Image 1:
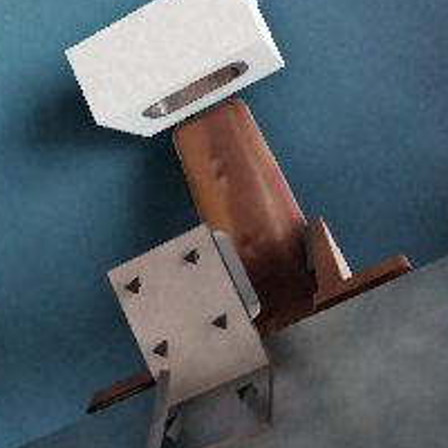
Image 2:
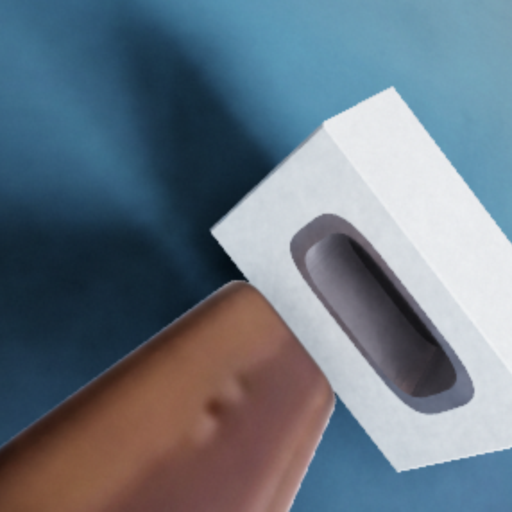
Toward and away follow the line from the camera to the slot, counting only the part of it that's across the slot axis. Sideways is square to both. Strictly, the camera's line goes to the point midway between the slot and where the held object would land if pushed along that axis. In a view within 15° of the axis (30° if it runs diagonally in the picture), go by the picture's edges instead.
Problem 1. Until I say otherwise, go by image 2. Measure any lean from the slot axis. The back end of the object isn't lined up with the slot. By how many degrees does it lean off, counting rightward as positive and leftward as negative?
+4°

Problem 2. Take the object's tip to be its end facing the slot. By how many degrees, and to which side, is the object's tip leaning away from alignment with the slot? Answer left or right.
4 degrees, left

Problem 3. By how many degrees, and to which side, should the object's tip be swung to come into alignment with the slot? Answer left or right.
4 degrees, right

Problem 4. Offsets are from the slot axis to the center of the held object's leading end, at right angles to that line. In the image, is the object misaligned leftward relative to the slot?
Yes

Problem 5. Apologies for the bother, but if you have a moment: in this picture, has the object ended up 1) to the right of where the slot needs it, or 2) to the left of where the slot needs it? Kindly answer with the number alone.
2

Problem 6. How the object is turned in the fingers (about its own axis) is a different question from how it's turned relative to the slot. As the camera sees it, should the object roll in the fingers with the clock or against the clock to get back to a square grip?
against the clock

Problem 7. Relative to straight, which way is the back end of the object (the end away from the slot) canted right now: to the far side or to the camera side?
Camera side

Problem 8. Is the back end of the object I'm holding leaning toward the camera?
Yes.

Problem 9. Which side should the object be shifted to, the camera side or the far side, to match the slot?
The camera side, 22.5 mm.

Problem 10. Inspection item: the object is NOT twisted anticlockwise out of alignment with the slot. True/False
True

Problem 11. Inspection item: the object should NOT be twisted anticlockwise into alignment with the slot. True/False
False

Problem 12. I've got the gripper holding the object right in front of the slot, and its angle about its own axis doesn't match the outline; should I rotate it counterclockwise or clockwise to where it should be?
Rotate it 2° counterclockwise.
